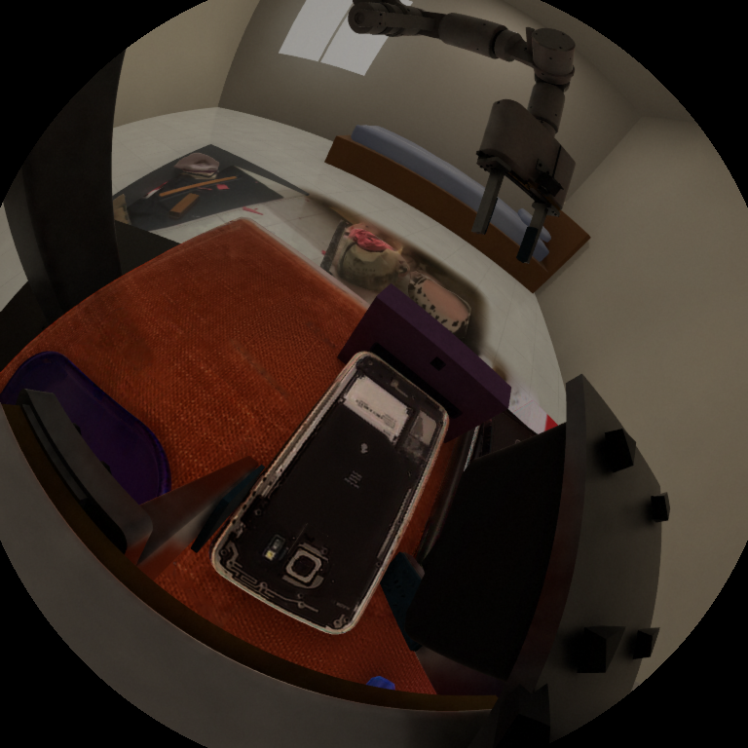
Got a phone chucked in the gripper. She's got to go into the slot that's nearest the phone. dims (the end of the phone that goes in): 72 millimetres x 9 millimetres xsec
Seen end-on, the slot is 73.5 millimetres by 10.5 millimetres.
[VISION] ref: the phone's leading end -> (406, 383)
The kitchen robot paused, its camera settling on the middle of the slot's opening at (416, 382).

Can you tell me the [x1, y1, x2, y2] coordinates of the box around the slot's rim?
[368, 341, 463, 419]
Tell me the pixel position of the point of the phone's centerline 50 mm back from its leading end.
(370, 447)
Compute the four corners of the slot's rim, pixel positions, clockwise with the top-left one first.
(375, 341), (463, 413), (453, 419), (368, 350)
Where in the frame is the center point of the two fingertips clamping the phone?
(322, 530)
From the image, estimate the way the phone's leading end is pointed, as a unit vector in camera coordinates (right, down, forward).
[0.44, -0.64, 0.63]
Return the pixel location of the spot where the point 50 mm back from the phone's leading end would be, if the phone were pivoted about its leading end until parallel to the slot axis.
(370, 444)
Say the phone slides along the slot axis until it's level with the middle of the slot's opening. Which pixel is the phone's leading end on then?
(410, 376)
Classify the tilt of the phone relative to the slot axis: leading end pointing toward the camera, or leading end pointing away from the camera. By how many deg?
toward, 3°
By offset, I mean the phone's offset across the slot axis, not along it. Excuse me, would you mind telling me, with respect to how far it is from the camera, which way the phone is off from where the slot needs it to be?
Too near the camera
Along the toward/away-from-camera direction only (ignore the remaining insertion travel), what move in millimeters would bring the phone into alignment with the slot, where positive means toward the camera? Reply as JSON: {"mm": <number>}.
{"mm": -1.9}
